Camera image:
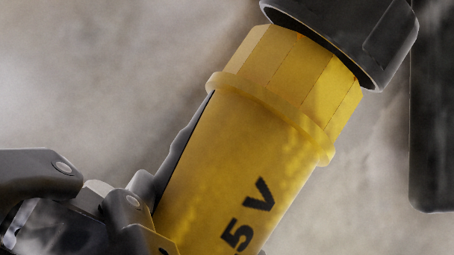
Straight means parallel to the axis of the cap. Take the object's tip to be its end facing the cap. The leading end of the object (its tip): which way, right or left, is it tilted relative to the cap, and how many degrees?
Left, 3°

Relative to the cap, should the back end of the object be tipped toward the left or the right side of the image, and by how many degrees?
Toward the left side, 3 degrees

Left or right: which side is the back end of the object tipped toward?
Right

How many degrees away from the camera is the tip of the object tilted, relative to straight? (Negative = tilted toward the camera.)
15°
